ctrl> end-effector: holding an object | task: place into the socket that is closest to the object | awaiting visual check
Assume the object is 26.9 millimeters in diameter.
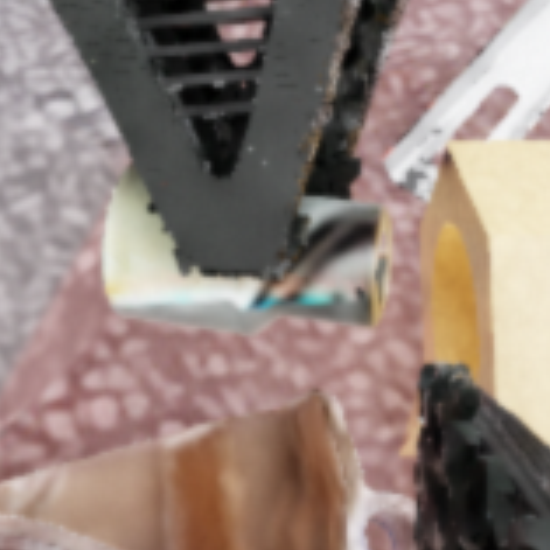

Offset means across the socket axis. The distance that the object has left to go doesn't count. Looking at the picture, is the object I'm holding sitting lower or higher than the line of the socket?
higher
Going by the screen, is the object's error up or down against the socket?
The error is up on the screen.
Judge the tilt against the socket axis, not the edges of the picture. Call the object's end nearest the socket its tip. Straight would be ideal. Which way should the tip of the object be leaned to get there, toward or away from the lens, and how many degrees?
Away from the lens, 19°
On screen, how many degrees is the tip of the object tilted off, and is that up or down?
7°, down
